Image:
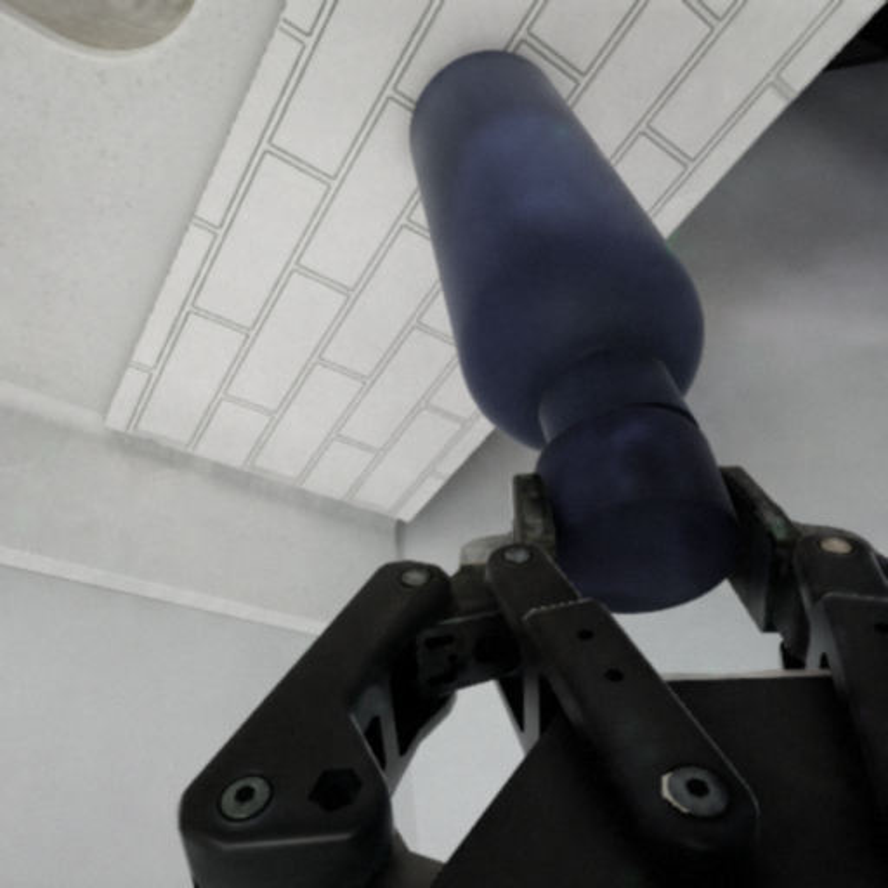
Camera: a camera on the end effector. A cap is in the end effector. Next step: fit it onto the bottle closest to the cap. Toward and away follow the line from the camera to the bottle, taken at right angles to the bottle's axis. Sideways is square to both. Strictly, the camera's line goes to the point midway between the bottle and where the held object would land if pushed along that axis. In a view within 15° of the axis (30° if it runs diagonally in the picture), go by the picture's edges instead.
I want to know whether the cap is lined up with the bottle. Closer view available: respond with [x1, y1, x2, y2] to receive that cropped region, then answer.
[430, 360, 720, 650]
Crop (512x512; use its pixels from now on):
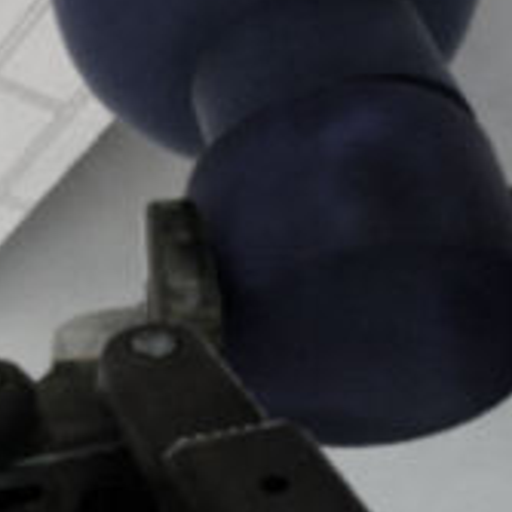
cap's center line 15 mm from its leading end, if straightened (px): [372, 278]
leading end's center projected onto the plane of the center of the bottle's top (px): [324, 164]
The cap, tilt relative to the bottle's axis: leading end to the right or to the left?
right
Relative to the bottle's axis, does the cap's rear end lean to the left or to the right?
left
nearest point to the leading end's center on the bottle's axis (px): [364, 199]
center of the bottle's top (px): [351, 170]
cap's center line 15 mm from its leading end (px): [356, 277]
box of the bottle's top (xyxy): [227, 74, 478, 253]
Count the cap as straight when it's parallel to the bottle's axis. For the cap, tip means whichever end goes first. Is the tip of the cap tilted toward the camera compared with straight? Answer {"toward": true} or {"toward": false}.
{"toward": false}
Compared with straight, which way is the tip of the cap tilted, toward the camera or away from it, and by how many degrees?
Away from the camera, 4°
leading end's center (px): [336, 193]
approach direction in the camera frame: [-0.13, -0.70, 0.70]
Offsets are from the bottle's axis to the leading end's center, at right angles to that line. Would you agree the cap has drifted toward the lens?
Yes
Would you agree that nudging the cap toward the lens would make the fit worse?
Yes
